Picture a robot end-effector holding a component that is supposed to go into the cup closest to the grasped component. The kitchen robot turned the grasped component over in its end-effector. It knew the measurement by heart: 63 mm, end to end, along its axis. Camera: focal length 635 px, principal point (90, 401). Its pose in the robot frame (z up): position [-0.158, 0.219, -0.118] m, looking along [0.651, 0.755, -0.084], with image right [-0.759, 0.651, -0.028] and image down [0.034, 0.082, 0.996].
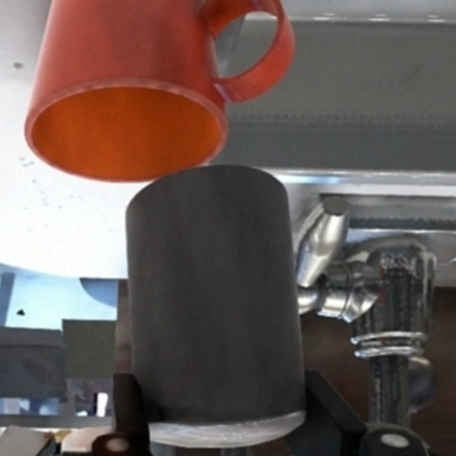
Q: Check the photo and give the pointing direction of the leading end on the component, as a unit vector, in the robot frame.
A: [0.13, 0.06, -0.99]
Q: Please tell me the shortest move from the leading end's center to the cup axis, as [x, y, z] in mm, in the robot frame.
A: [23.0, -6.2, 0.0]
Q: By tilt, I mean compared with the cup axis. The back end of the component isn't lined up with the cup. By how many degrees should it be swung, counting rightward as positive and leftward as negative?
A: -4°
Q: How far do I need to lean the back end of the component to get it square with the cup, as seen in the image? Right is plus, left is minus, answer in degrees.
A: -4°
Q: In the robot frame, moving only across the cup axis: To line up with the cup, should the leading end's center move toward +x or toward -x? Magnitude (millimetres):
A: 23.0 mm +x
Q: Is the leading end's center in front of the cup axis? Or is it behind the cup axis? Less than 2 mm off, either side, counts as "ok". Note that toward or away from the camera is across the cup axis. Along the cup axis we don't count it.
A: In front
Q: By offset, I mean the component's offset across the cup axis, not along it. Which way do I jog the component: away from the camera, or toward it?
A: away
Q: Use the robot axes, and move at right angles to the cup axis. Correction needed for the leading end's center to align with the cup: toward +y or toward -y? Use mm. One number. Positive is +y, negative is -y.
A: -6.2
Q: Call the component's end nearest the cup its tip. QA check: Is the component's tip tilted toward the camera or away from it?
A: The tip is tilted 7° away from the camera.
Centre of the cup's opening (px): (125, 141)
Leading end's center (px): (204, 209)
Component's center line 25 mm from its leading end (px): (211, 296)
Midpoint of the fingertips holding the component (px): (211, 397)
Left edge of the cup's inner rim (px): (33, 143)
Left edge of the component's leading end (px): (124, 215)
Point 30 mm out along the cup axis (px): (122, 242)
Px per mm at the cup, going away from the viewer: 1.7
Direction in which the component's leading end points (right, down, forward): [-0.03, -0.98, 0.21]
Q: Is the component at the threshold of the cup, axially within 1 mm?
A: No
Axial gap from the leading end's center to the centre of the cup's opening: 23.7 mm
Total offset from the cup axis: 23.8 mm
